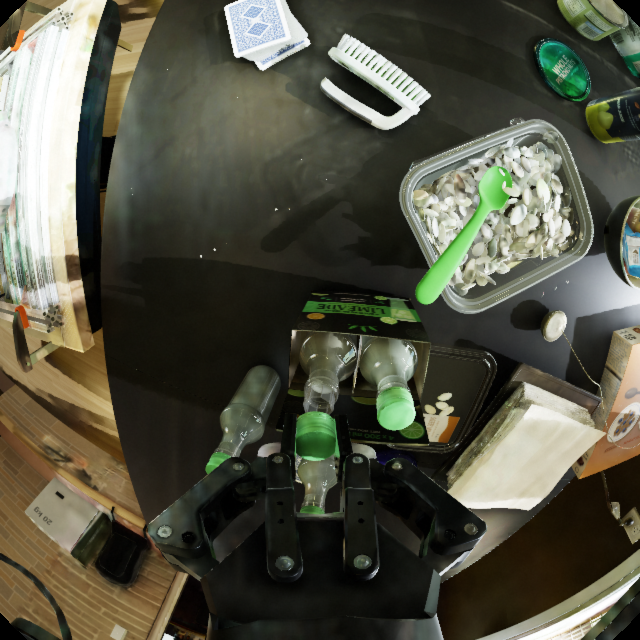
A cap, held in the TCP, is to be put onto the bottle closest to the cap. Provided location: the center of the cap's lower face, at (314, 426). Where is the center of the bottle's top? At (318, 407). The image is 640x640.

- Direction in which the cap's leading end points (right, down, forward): [-0.04, -0.39, 0.92]
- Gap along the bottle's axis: 19 mm
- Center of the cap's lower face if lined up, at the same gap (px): (314, 426)
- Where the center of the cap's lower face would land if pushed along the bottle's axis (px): (318, 407)
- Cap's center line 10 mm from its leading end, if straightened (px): (312, 437)
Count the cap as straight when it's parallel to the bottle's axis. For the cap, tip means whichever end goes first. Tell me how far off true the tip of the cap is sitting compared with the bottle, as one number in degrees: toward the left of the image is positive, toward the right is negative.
9°
